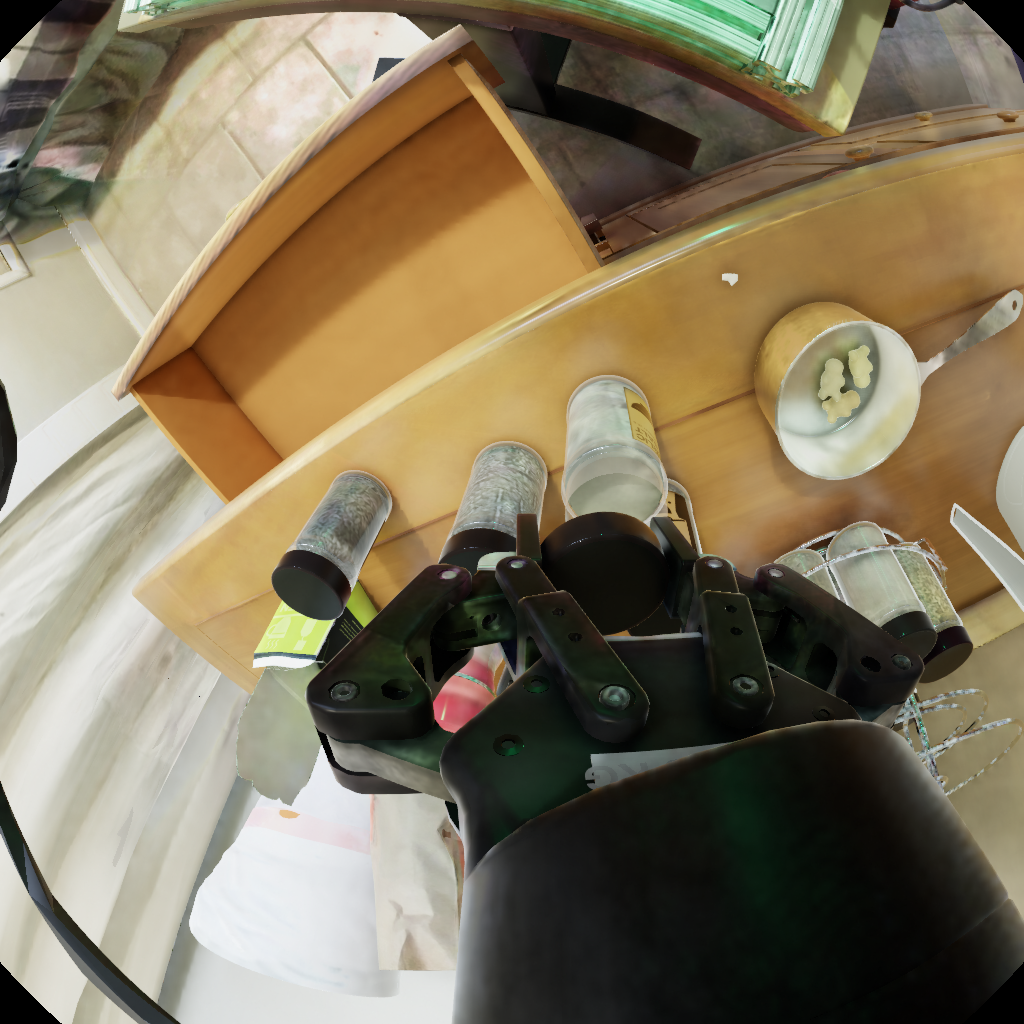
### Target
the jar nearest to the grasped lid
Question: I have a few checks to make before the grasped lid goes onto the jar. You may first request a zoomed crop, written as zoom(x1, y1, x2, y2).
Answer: zoom(450, 410, 720, 680)
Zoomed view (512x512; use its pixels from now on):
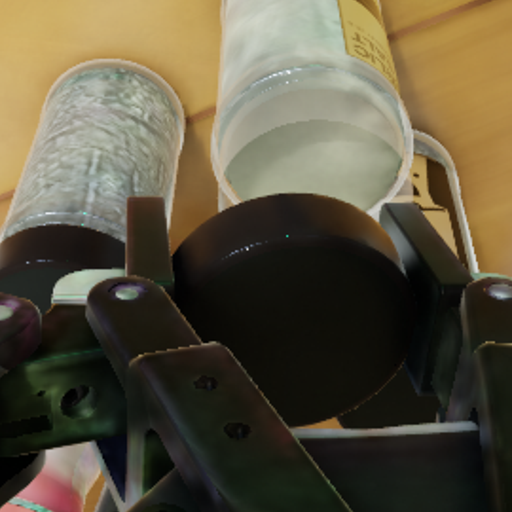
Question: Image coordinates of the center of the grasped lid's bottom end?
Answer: (281, 296)
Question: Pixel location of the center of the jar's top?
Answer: (312, 162)
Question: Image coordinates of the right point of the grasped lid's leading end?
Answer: (401, 280)
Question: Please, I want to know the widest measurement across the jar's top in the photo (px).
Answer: 173 px
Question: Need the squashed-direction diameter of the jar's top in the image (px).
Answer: 138 px
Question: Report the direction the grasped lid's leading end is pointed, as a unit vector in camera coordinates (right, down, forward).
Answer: [0.00, -0.54, 0.84]
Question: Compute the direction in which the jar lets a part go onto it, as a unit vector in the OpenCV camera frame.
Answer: [0.13, -0.63, 0.77]
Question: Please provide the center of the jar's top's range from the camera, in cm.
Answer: 19.1 cm
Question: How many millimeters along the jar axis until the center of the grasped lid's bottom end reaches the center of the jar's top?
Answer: 38 mm
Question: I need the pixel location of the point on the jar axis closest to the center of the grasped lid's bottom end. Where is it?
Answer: (320, 291)
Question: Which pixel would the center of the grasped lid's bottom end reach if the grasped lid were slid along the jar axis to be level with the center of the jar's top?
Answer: (280, 167)
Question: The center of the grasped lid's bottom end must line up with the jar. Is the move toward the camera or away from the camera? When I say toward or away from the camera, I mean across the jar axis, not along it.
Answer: toward
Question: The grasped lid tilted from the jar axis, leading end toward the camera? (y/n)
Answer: no
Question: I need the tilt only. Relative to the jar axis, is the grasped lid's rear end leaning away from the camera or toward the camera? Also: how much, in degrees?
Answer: toward, 5.6°
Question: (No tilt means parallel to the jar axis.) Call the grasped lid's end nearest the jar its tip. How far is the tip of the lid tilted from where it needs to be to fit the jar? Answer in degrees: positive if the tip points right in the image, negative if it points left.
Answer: -8.5°
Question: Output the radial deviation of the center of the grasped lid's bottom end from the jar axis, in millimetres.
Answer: 7 mm
